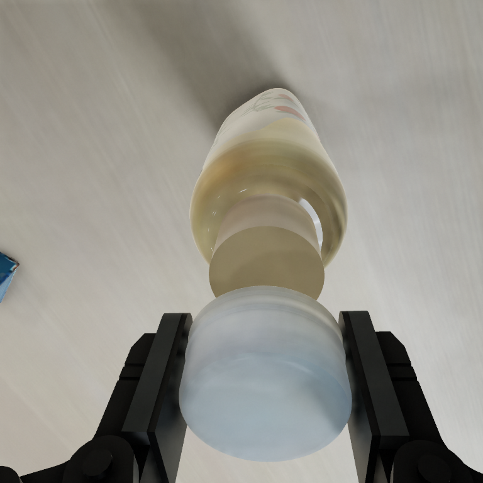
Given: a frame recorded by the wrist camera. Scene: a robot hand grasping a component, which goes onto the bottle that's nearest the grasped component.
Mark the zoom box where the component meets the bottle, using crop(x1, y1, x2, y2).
crop(140, 190, 430, 480)
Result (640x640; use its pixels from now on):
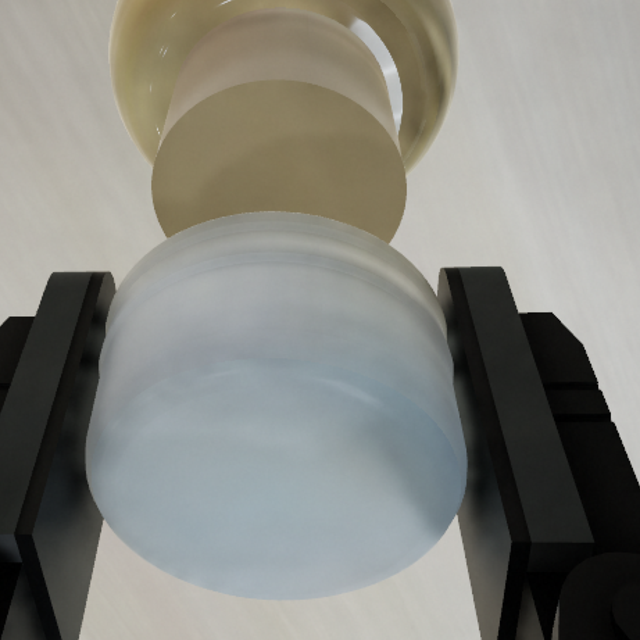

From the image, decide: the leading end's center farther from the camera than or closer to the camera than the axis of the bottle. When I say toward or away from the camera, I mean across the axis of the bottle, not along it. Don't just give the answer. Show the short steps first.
Leading end at (274, 346), bottle at (277, 194)
Gap along the axis ≈ 21.2 mm
Pushed straight on, it lands at (277, 243)
Its miss has a component of 48.8 px farther from the camera
Scale that way ≈ 5.94 px/mm
Offset = 48.8 / 5.94 = 8.2 mm
Answer: Farther

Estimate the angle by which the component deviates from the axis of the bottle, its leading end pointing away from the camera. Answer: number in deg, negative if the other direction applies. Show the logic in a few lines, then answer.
Leading end at (274, 346)
20 mm back along its center line: (273, 489)
If it were straight, that would be at (270, 482)
The difference has a component of 6.6 px farther from the camera
At about 6.81 px/mm, that's 6.6 / 6.81 = 1.0 mm
Its rear end leans asin(1.0 / 20) = 3° that way, so its leading end points closer to the camera
Answer: -3

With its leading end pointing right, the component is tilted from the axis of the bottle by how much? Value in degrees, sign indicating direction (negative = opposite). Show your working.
Leading end at (274, 346)
20 mm back along its center line: (273, 489)
If it were straight, that would be at (270, 482)
The difference has a component of 2.9 px right
At about 9.83 px/mm, that's 2.9 / 9.83 = 0.3 mm
Its rear end leans asin(0.3 / 20) = 1° that way, so its leading end points left
Answer: -1
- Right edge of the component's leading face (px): (446, 352)
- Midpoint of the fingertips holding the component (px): (275, 355)
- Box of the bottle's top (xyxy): [150, 79, 407, 296]
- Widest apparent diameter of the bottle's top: 256 px
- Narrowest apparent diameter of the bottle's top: 216 px
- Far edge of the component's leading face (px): (271, 459)
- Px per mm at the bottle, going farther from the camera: 6.1
